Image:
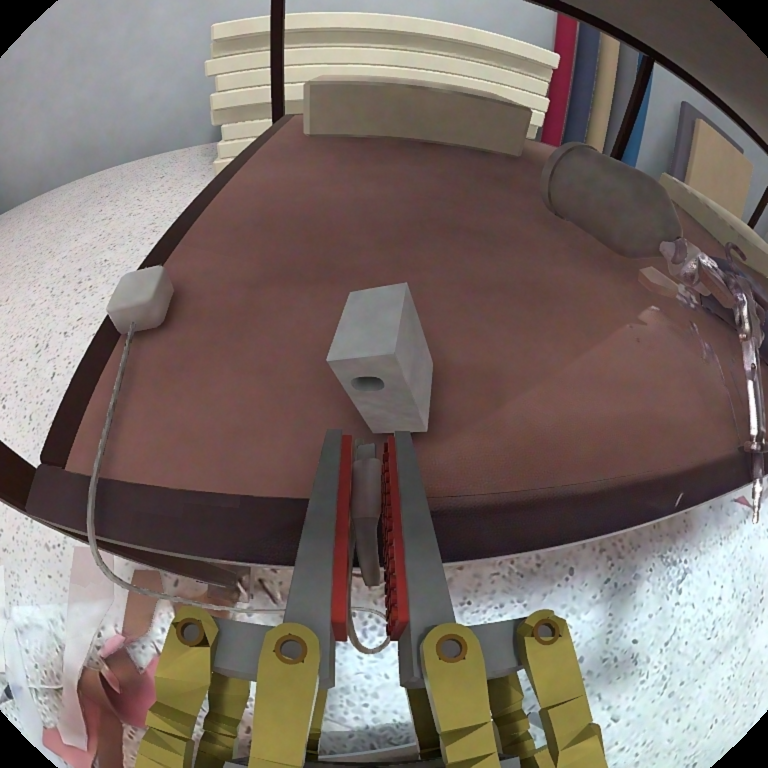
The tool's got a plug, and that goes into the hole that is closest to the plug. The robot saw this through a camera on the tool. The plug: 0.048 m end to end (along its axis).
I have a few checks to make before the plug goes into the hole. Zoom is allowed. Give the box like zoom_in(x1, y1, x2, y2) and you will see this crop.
zoom_in(260, 360, 480, 580)
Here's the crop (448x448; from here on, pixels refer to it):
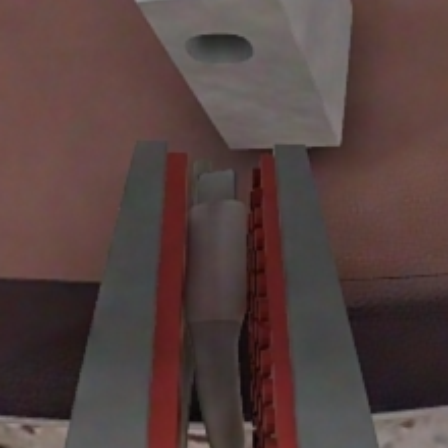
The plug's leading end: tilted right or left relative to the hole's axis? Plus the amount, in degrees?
10° left
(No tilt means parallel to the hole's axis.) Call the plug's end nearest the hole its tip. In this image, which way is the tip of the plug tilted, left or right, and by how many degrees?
Left, 10 degrees
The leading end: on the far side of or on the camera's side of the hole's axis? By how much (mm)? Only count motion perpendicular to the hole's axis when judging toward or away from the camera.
3.1 mm to the far side
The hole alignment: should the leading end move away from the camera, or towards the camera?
Towards
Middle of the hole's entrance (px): [218, 49]
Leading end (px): [217, 172]
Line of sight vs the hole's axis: 54°
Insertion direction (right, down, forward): [0.15, -0.79, 0.60]
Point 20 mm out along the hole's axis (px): [198, 142]
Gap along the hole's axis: 23.2 mm
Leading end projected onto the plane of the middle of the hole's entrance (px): [239, 63]
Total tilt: 10°
